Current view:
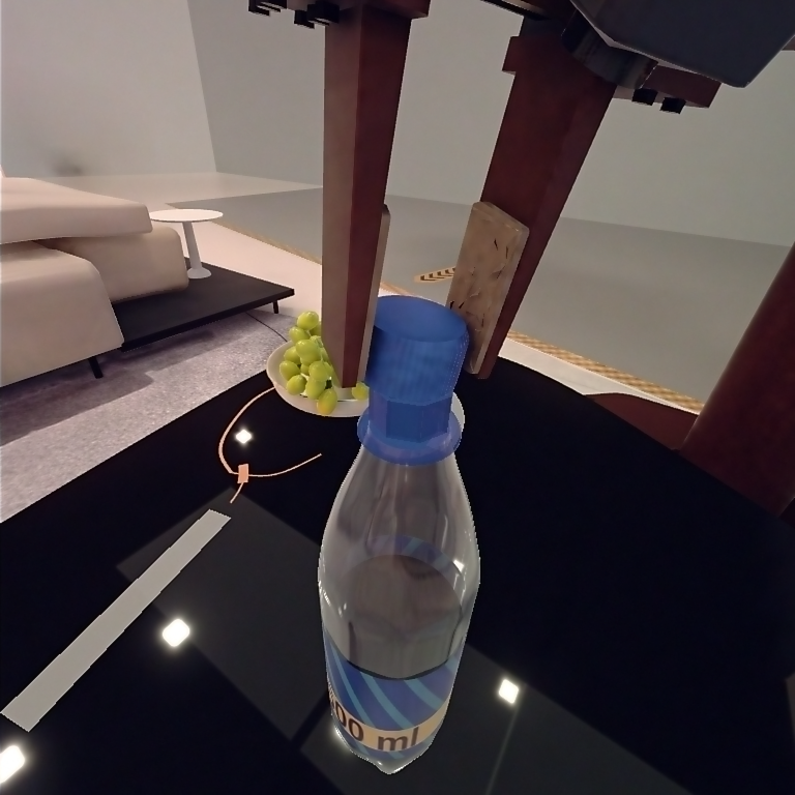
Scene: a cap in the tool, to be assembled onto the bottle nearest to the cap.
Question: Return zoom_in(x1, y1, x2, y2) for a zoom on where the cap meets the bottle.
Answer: zoom_in(340, 280, 520, 460)
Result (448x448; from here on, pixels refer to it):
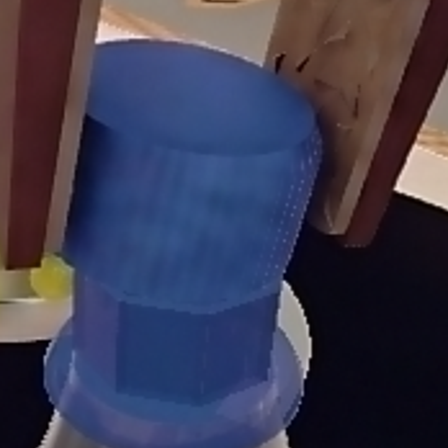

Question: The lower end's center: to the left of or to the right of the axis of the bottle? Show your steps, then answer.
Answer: Lower end at (160, 221), bottle at (182, 254)
Gap along the axis ≈ 3.6 mm
Pushed straight on, it lands at (158, 248)
Its miss has a component of 24.1 px to the left
Scale that way ≈ 8.7 px/mm
Offset = 24.1 / 8.7 = 2.8 mm
Final answer: Left

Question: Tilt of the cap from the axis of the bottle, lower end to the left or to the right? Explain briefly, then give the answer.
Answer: Lower end at (160, 221)
10 mm back along its center line: (177, 143)
If it were straight, that would be at (165, 139)
The difference has a component of 11.6 px to the right
At about 9.27 px/mm, that's 11.6 / 9.27 = 1.3 mm
Its rear end leans asin(1.3 / 10) = 7° that way, so its lower end points to the left
Final answer: Left

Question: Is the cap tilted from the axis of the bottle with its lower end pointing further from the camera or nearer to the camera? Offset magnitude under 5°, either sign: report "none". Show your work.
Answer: If it were straight, the cap would be seen about 62° from end-on
It's seen about 59° from end-on
Its rear end leans 62 - 59 = 3° nearer to the camera, so its lower end points further from the camera
Final answer: none
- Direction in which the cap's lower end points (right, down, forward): [-0.17, 0.80, 0.58]
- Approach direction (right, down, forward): [-0.05, 0.84, 0.54]
